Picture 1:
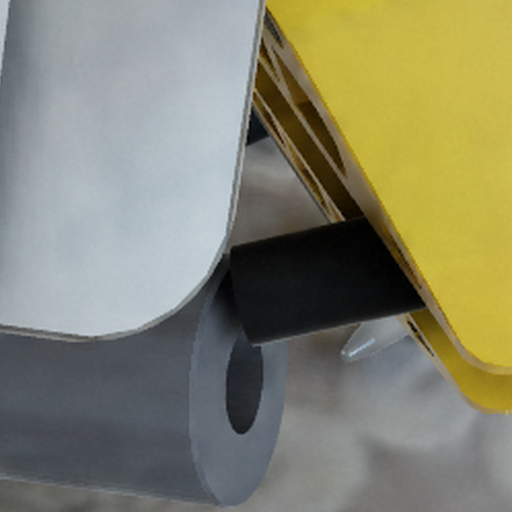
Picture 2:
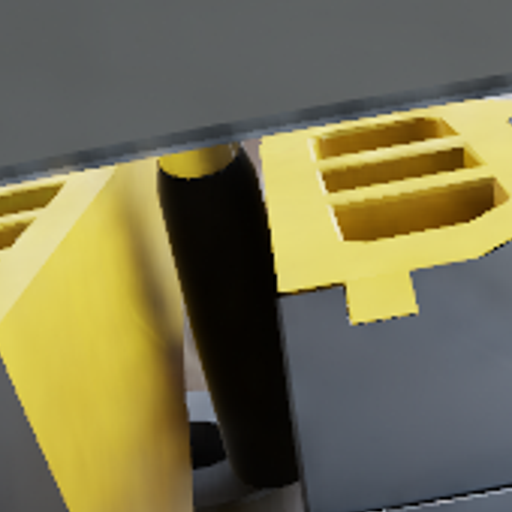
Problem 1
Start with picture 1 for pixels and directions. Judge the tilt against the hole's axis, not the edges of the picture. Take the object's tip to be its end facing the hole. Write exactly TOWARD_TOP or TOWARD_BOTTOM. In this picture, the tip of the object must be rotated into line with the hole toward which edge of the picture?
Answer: TOWARD_TOP
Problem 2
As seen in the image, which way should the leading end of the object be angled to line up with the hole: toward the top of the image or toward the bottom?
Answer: top
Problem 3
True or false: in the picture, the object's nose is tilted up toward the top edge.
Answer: False
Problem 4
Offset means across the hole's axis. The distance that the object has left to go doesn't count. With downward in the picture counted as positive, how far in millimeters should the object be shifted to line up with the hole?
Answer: +9.2 mm
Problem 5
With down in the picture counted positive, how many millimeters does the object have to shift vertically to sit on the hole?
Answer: 9.2 mm
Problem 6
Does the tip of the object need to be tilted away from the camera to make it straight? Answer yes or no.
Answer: yes
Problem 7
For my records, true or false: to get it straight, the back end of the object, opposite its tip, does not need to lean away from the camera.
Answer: True
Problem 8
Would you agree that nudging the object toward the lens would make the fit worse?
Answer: Yes
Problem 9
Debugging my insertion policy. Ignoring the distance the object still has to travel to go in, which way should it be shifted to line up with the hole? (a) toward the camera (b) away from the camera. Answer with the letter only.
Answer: b
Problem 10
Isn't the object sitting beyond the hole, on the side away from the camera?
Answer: No
